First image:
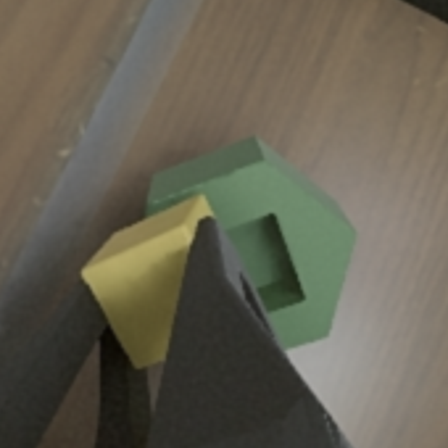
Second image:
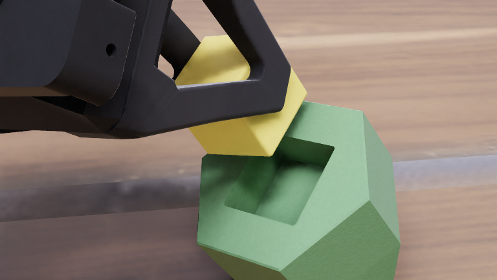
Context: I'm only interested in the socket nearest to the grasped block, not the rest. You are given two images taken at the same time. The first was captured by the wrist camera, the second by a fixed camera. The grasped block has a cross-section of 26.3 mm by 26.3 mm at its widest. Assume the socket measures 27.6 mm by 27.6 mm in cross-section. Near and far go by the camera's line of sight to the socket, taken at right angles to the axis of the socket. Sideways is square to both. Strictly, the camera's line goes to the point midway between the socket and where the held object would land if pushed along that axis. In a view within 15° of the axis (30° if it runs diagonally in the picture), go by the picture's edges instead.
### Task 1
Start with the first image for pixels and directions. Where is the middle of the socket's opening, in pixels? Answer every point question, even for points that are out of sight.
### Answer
[241, 274]

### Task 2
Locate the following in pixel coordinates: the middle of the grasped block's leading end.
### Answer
[180, 258]

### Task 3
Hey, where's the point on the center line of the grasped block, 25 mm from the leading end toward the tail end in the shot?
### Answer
[160, 299]

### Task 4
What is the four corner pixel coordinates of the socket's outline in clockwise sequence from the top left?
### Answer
[174, 248], [274, 212], [306, 300], [212, 331]

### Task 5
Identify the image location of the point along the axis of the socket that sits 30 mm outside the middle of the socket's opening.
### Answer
[251, 335]

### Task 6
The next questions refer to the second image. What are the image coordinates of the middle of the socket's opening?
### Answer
[278, 176]

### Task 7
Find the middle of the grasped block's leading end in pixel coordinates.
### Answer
[258, 124]

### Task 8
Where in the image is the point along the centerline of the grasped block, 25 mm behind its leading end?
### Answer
[217, 67]

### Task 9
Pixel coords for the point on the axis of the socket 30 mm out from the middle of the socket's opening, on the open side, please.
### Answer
[231, 120]

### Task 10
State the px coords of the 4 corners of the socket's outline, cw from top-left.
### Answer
[263, 131], [335, 146], [294, 226], [222, 205]

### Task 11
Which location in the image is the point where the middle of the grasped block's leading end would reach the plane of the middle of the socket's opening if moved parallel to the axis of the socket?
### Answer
[266, 134]

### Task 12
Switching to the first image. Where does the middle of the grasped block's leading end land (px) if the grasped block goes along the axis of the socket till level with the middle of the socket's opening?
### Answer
[181, 249]

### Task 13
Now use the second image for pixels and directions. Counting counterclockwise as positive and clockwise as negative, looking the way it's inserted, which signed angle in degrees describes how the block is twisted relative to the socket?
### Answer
5.9°

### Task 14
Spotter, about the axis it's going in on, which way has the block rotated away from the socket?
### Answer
Counterclockwise

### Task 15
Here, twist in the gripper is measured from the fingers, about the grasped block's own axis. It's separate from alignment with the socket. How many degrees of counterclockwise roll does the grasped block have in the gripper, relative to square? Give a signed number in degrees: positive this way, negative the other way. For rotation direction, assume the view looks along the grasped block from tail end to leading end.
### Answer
1.2

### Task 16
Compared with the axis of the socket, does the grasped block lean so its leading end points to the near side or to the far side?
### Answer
near side

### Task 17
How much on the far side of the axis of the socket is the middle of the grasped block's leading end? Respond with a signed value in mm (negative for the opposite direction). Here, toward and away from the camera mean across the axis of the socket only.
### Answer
17.2

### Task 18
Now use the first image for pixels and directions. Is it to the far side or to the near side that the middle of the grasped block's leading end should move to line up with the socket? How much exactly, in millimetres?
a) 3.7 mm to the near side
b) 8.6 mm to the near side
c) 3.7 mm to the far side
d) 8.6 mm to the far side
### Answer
d

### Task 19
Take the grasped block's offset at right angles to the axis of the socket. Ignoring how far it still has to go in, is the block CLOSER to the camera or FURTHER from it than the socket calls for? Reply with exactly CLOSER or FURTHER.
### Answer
CLOSER
